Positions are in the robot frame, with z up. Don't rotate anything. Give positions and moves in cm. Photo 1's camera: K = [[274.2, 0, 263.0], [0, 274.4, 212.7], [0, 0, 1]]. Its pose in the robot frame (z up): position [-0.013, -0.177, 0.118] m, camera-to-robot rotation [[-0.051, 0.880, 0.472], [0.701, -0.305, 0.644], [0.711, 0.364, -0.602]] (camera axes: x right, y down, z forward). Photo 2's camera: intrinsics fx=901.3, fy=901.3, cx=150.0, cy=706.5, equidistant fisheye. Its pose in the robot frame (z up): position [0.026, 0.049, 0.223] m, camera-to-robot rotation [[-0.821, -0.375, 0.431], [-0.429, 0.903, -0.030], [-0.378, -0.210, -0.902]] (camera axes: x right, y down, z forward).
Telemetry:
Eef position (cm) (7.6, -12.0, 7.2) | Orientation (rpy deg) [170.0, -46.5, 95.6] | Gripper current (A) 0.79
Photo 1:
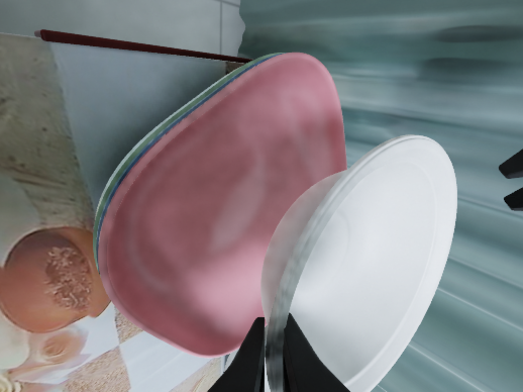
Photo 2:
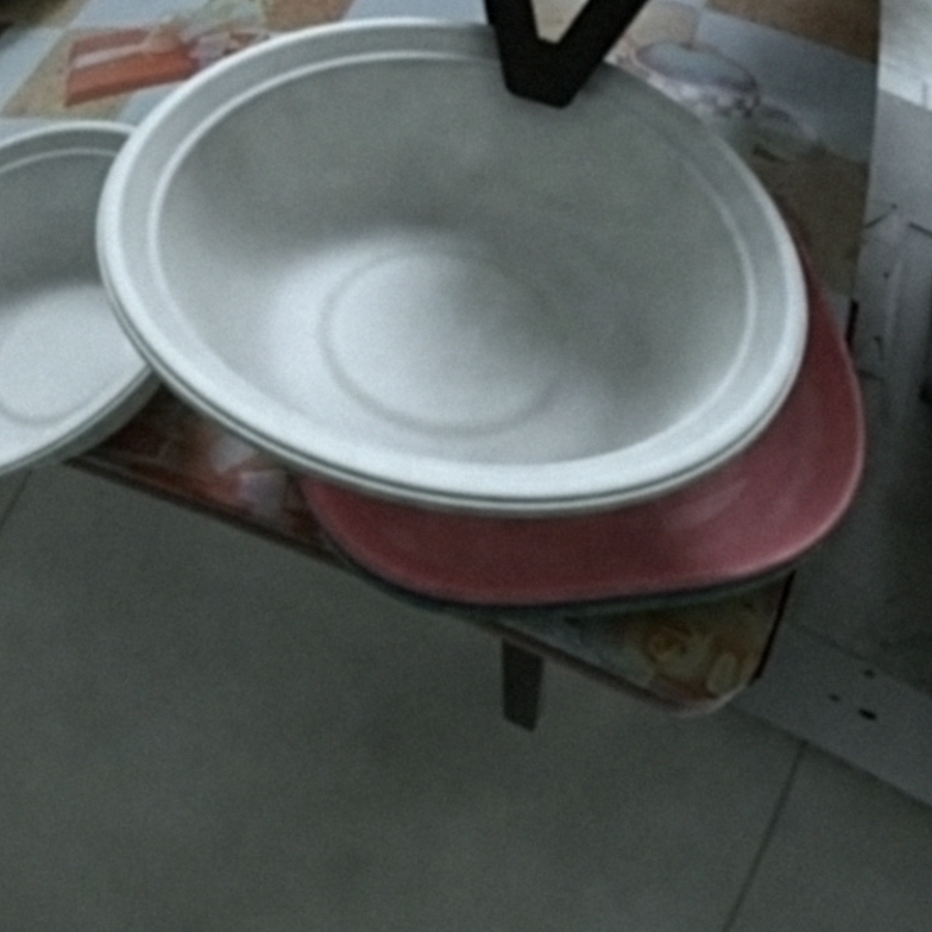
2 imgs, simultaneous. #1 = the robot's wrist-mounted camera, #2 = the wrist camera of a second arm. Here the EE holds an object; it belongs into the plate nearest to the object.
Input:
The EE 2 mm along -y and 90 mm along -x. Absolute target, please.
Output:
(-1.4, -12.2, 7.2)
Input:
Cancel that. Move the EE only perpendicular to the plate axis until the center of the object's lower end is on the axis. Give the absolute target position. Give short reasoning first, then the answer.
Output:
Now at (7.6, -12.0, 7.2)
Move by (-2.0, -2.5, 0.0)
x: 7.6 - 2.0 = 5.6
y: -12.0 - 2.5 = -14.5
z: 7.2 + 0.0 = 7.2
Answer: (5.6, -14.5, 7.2)
